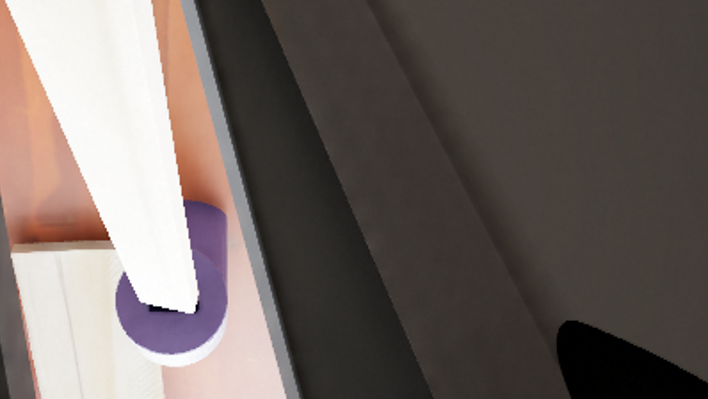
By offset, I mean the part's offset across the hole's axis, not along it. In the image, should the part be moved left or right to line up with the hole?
Left

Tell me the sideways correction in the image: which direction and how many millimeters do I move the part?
Left, 1 mm

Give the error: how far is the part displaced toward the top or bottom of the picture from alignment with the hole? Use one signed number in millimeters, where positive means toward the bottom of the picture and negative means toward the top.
+5 mm

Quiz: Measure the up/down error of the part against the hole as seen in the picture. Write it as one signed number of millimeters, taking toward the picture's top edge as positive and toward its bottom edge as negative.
-5 mm

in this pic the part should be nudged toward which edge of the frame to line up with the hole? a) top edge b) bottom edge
a

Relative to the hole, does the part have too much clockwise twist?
Yes.
